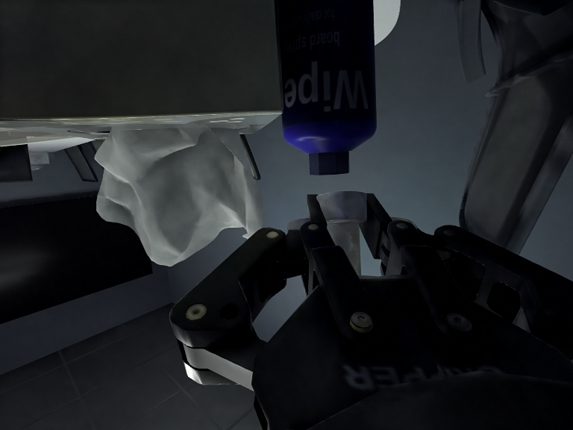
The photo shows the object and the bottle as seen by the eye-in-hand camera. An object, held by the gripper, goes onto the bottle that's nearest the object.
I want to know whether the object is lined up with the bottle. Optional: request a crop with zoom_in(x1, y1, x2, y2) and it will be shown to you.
zoom_in(280, 140, 410, 270)
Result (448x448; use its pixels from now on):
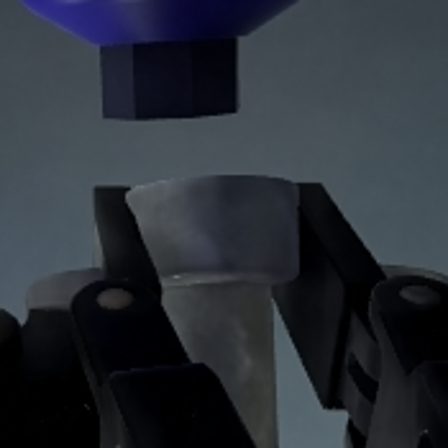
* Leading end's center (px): (209, 191)
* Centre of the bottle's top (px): (171, 114)
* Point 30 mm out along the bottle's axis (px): (176, 290)

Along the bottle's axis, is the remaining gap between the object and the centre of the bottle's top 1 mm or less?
No
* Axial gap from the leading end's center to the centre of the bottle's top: 13.1 mm
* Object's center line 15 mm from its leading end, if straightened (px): (211, 278)
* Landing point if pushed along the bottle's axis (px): (208, 112)

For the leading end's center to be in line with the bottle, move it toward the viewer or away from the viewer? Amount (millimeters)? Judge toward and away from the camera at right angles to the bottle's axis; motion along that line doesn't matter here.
Can't tell exactly from this view: probably between 12.0 mm toward and 11.0 mm away. A closer look or another angle would help.

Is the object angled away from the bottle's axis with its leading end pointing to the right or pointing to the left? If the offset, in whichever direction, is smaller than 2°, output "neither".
neither

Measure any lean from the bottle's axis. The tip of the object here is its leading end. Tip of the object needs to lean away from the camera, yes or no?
No

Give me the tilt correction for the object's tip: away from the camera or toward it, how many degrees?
Toward the camera, 18.8°
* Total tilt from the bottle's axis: 18.8°
